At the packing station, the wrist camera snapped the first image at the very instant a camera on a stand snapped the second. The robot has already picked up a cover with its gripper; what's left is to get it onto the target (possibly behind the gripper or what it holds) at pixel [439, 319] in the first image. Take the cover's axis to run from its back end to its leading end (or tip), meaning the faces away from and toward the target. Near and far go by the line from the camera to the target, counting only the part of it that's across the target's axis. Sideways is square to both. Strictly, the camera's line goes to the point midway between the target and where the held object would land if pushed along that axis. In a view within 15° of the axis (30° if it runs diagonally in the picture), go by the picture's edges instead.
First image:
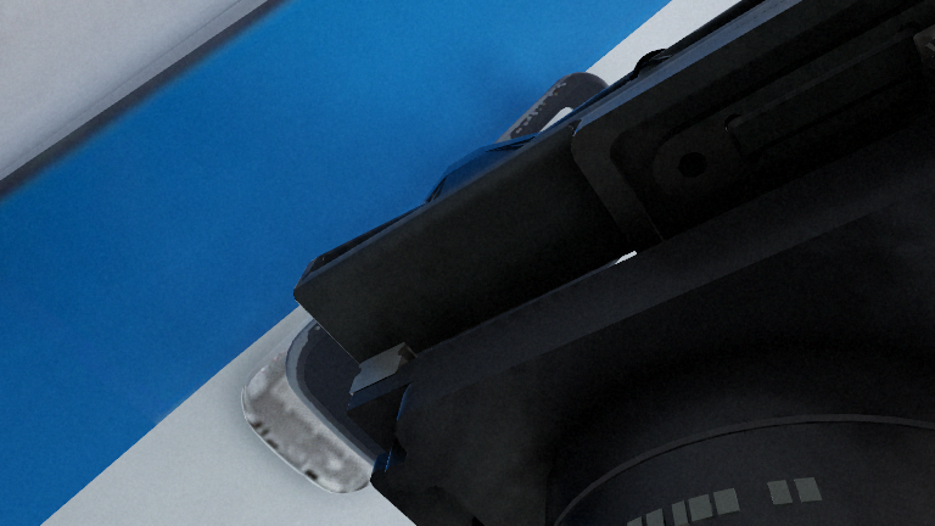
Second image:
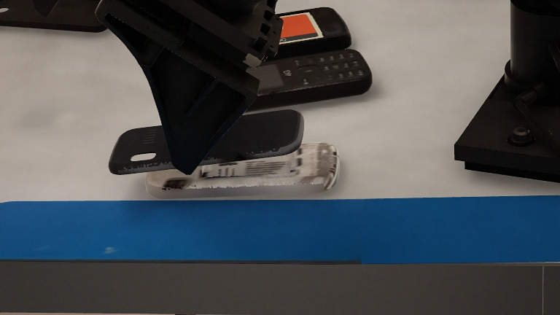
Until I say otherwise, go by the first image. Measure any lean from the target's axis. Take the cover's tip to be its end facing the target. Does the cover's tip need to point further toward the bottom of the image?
No

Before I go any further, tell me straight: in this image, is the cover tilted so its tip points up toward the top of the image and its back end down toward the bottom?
No

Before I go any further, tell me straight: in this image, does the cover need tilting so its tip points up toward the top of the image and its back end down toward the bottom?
Yes

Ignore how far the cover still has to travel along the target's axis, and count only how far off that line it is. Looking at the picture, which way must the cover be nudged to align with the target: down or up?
Down

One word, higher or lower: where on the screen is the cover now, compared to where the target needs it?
higher

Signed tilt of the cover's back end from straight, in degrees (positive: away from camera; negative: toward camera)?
+2°

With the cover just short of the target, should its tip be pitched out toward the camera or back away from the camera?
Back away from the camera
